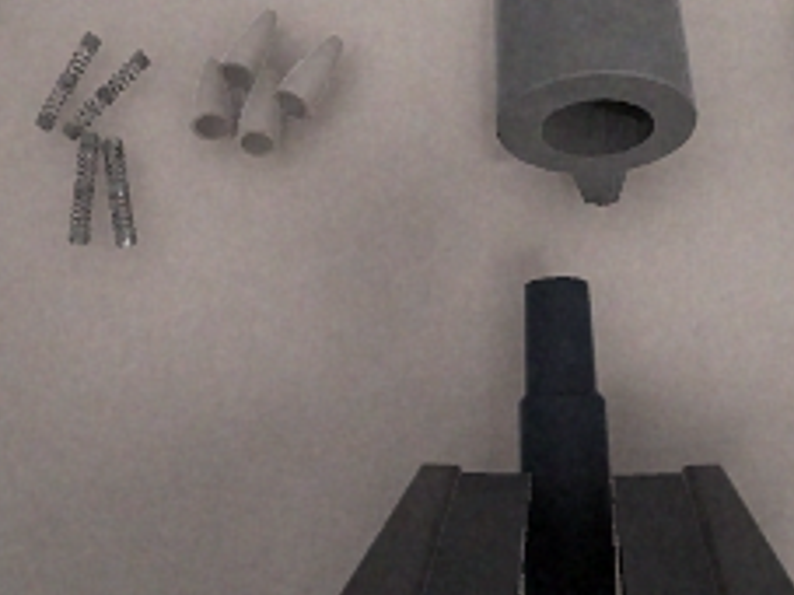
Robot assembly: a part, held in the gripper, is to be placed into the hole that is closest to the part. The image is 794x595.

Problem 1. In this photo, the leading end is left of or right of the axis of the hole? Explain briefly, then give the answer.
Leading end at [556, 285], hole at [597, 129]
Gap along the axis ≈ 24.5 mm
Pushed straight in, it lands at [548, 110]
Its miss has a component of 47.4 px left
Scale that way ≈ 7.36 px/mm
Offset = 47.4 / 7.36 = 6.4 mm
Final answer: left
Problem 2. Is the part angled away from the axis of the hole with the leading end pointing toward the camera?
yes
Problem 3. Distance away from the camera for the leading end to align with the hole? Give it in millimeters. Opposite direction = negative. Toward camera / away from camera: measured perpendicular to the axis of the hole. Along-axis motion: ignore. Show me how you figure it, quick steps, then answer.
Leading end at [556, 285], hole at [597, 129]
Gap along the axis ≈ 24.5 mm
Pushed straight in, it lands at [548, 110]
Its miss has a component of 22.3 px toward the camera
Scale that way ≈ 3.7 px/mm
Offset = 22.3 / 3.7 = 6.0 mm
Final answer: 6.0
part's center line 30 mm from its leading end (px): [567, 538]
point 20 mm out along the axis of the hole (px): [607, 264]
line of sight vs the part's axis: 75°
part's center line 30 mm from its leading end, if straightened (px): [566, 539]
